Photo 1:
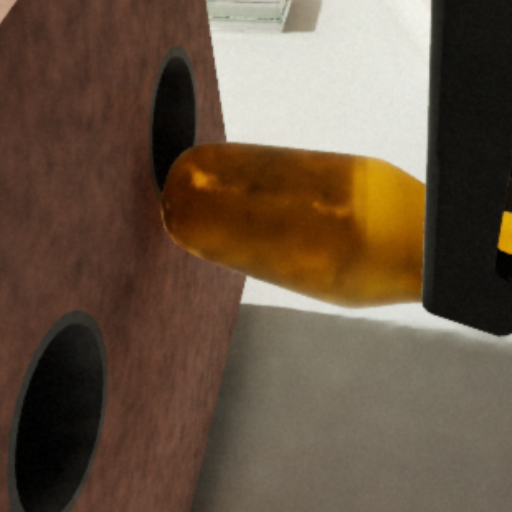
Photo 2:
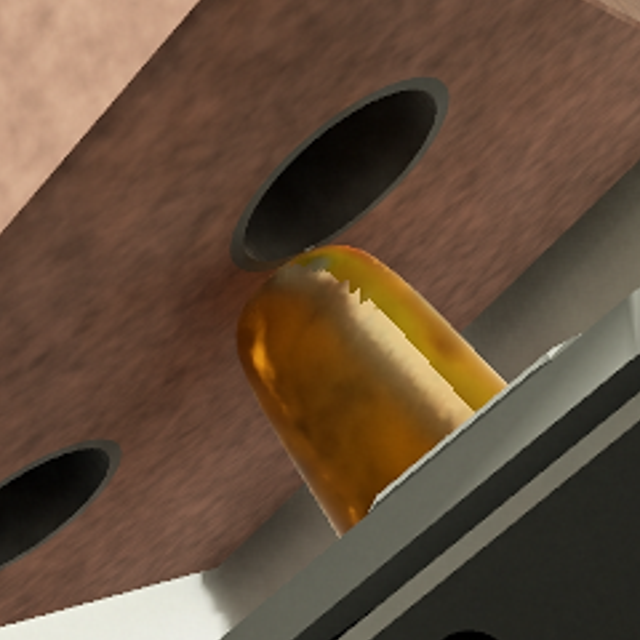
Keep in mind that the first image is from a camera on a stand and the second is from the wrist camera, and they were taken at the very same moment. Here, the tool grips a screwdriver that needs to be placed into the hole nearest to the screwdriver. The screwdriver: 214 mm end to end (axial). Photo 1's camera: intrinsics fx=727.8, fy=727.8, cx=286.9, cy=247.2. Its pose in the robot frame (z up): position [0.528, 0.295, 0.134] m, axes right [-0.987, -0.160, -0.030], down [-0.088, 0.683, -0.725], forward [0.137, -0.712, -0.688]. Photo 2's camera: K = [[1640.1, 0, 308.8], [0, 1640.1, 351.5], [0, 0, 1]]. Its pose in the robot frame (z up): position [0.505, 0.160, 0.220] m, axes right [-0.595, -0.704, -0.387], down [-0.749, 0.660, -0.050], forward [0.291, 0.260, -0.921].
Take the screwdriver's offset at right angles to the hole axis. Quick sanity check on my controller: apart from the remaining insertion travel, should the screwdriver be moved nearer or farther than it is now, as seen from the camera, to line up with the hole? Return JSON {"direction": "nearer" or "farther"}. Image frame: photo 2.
{"direction": "nearer"}

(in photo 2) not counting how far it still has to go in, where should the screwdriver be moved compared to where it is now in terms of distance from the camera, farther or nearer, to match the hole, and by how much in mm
nearer, 6 mm

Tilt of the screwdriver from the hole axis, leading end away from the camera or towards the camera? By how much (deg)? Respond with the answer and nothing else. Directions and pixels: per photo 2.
towards, 8.9°

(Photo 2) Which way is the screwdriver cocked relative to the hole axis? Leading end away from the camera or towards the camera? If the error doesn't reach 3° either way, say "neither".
towards

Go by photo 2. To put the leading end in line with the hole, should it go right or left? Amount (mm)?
right, 12 mm

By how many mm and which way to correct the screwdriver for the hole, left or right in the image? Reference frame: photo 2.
12 mm right
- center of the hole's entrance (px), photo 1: [175, 129]
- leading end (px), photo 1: [167, 189]
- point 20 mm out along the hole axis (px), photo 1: [285, 136]
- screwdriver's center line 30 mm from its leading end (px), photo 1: [340, 228]
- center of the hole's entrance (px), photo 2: [341, 178]
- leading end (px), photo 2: [278, 274]
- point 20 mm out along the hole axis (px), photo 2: [458, 319]
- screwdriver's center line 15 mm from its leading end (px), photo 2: [364, 381]
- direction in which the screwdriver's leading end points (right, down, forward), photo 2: [-0.62, -0.77, 0.14]
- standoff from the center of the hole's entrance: 2 mm
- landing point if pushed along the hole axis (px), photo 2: [269, 263]
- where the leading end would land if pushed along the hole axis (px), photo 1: [158, 188]
